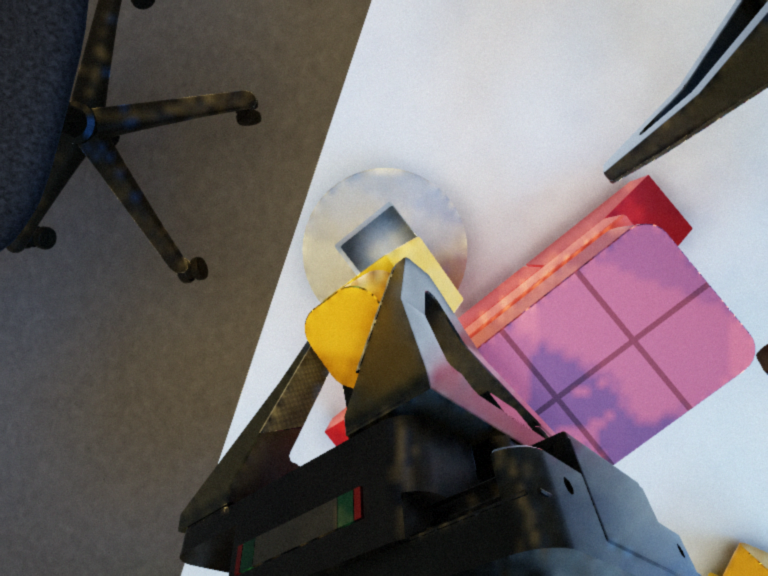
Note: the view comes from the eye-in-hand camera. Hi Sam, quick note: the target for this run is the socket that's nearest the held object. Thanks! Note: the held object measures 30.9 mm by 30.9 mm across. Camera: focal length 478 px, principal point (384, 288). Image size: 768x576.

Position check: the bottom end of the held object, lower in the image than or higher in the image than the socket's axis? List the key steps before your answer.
Leading end at (411, 288), socket at (383, 251)
Gap along the axis ≈ 17.3 mm
Pushed straight in, it lands at (412, 285)
Its miss has a component of 33.8 px down in the image
Scale that way ≈ 2.28 px/mm
Offset = 33.8 / 2.28 = 14.8 mm
Answer: Lower
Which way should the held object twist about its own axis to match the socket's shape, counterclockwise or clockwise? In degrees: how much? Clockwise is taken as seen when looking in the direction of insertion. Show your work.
Across its leading end, its midline runs from (389, 256) to (433, 319)
Matched to the socket, that would run from (388, 257) to (435, 318)
So it's rolled about 3° clockwise
Answer: Counterclockwise, 3°
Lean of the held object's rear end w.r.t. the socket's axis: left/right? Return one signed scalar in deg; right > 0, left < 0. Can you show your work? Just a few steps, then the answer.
Leading end at (411, 288)
50 mm back along its center line: (363, 330)
If it were straight, that would be at (407, 298)
The difference has a component of 44.3 px left
At about 3.27 px/mm, that's 44.3 / 3.27 = 13.5 mm
Its rear end leans asin(13.5 / 50) = 16° that way, so its leading end points right
Answer: -16
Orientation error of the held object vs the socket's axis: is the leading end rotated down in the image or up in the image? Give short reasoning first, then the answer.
Leading end at (411, 288)
50 mm back along its center line: (363, 330)
If it were straight, that would be at (407, 298)
The difference has a component of 33.3 px down in the image
At about 3.27 px/mm, that's 33.3 / 3.27 = 10.2 mm
Its rear end leans asin(10.2 / 50) = 12° that way, so its leading end points up in the image
Answer: Up
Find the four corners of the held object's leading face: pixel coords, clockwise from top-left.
(362, 277), (418, 235), (464, 299), (404, 337)
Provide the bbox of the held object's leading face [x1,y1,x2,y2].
[362, 235, 464, 337]
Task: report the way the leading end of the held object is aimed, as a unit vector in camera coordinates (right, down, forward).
[0.35, -0.26, 0.90]
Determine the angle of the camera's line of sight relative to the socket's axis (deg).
5°
